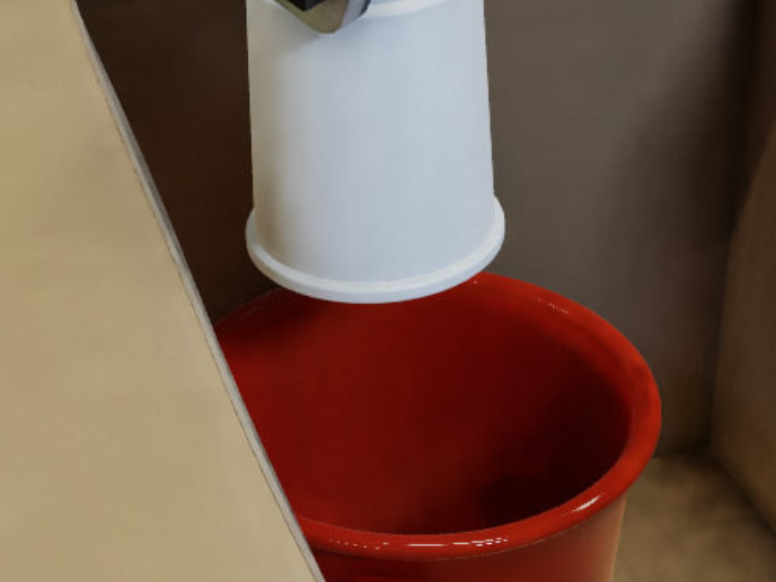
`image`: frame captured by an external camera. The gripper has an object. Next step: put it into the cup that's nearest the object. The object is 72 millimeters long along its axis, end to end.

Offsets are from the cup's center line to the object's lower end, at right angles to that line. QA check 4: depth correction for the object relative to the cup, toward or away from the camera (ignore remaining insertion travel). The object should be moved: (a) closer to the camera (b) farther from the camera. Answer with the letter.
a
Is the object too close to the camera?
No.
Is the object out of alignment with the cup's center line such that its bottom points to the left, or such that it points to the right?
Right
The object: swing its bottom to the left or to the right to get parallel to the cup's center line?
Left
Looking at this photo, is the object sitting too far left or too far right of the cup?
It's sitting too far left.
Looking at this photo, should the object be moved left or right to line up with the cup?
It should be moved right.
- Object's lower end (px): [374, 239]
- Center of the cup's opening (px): [411, 390]
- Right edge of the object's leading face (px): [504, 235]
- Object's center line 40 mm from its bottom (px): [365, 32]
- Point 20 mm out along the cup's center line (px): [412, 299]
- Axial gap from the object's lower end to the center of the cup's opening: 30.9 mm
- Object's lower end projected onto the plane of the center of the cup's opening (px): [375, 382]
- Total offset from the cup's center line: 7.2 mm
